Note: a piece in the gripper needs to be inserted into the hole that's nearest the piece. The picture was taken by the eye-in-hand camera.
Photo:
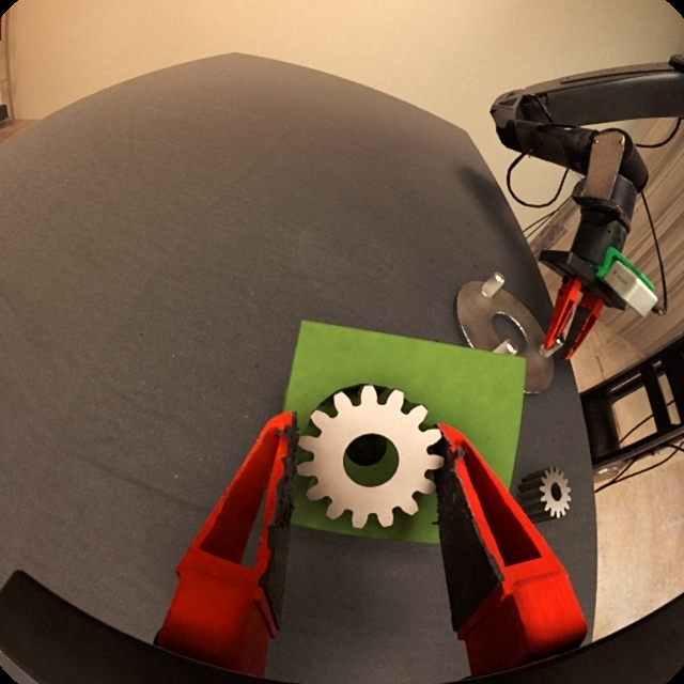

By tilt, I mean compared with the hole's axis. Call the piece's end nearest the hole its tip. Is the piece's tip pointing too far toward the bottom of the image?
No

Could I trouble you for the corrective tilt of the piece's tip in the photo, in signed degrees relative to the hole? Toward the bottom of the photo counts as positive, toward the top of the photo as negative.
+3°
